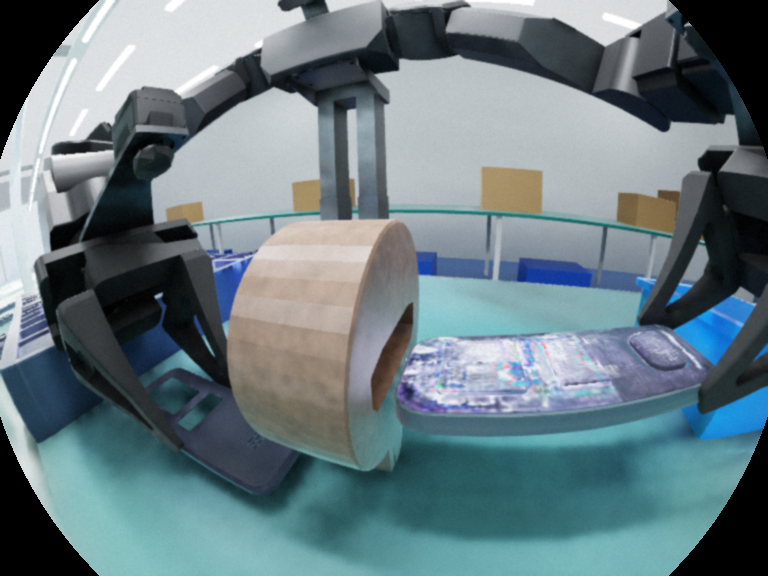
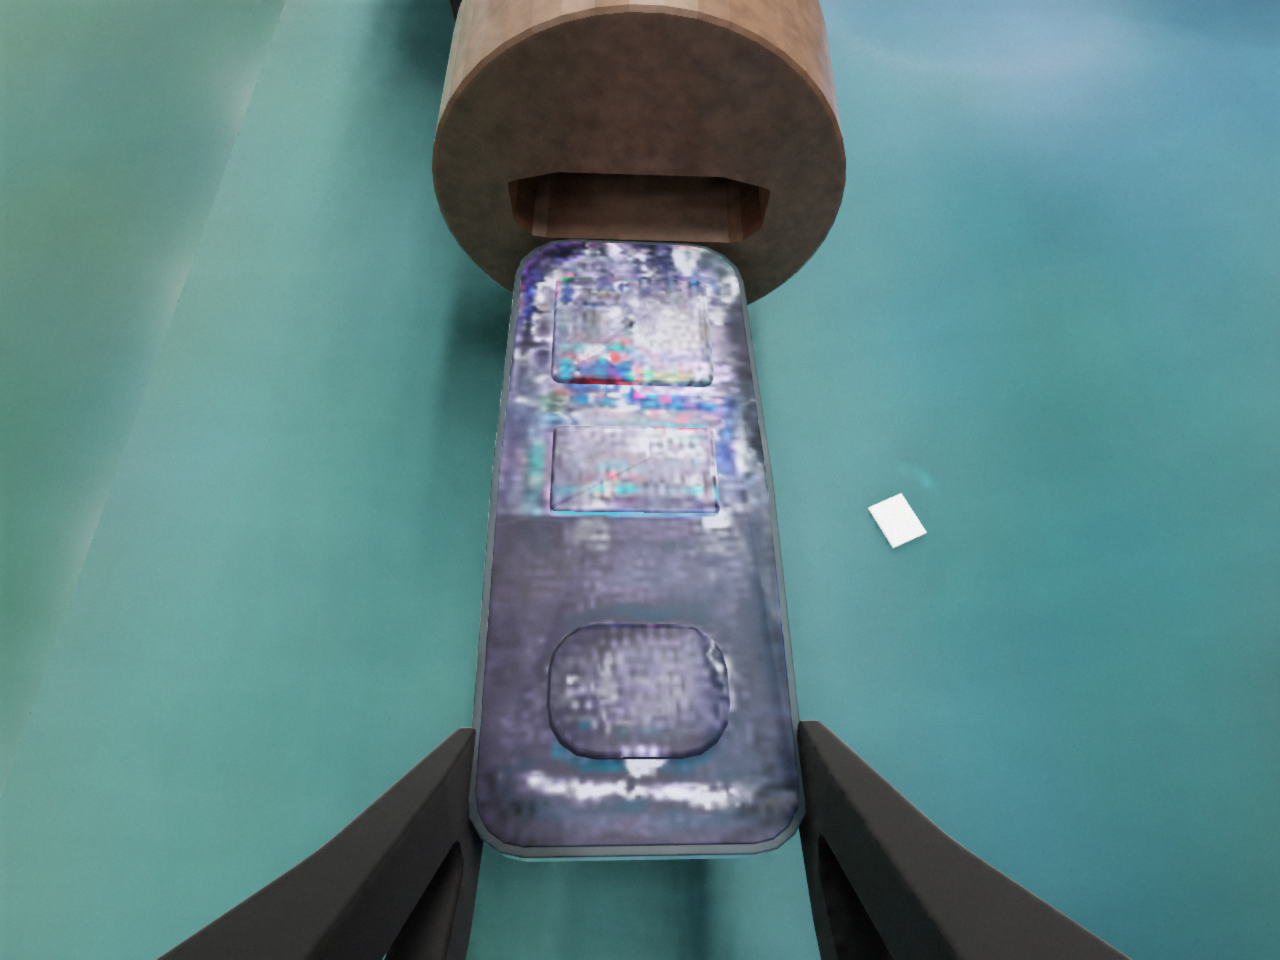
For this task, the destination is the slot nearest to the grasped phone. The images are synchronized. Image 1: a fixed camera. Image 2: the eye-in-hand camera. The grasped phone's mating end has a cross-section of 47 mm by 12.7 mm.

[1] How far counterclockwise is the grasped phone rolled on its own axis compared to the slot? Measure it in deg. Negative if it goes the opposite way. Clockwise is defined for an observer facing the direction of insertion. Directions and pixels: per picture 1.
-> -2.0

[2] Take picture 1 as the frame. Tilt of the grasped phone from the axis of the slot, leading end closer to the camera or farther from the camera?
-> farther

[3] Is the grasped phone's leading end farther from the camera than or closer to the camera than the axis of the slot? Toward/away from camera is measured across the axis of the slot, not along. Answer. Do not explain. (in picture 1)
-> farther

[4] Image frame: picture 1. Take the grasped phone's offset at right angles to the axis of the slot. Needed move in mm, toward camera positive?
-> 4.7 mm

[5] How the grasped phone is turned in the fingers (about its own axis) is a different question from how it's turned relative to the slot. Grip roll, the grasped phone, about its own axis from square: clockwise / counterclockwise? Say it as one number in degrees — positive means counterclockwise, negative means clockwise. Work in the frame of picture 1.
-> -5.2

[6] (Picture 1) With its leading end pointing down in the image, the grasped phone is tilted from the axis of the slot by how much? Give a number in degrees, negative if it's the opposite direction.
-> 5.7

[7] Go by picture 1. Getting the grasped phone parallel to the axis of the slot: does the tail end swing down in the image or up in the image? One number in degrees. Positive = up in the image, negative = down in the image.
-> -5.7
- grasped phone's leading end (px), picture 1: (404, 377)
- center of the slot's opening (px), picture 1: (397, 347)
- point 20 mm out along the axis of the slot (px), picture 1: (458, 354)
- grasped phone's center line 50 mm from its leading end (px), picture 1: (550, 375)
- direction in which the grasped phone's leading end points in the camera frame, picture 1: [-0.96, 0.04, 0.29]
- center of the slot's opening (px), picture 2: (638, 209)
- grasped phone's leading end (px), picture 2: (629, 255)
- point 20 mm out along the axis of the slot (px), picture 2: (637, 287)
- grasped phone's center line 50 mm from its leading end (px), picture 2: (632, 449)
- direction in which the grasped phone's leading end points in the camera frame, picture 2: [-0.02, -0.86, 0.51]
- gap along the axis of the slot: 2.7 mm
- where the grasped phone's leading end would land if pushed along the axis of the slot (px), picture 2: (629, 245)
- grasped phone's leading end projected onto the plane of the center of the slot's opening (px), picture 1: (396, 376)

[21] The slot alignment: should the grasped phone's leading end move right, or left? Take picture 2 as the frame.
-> right

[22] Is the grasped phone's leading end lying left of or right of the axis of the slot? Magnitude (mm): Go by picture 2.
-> left, 1.9 mm

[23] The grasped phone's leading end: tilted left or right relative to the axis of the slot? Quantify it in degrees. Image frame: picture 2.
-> left, 1.4°
